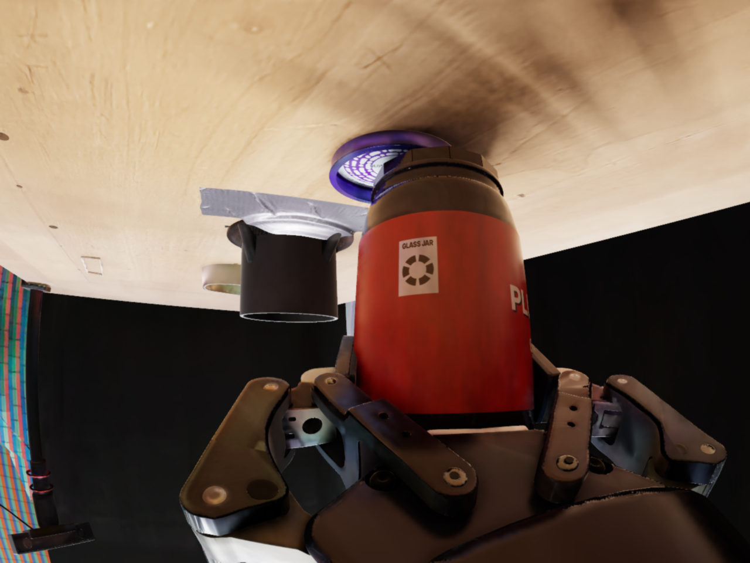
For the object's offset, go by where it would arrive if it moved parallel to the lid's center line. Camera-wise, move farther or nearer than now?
Farther
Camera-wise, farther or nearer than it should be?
Nearer
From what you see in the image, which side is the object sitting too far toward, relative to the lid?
The right
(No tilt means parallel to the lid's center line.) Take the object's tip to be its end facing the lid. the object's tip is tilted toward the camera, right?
no
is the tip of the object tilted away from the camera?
yes
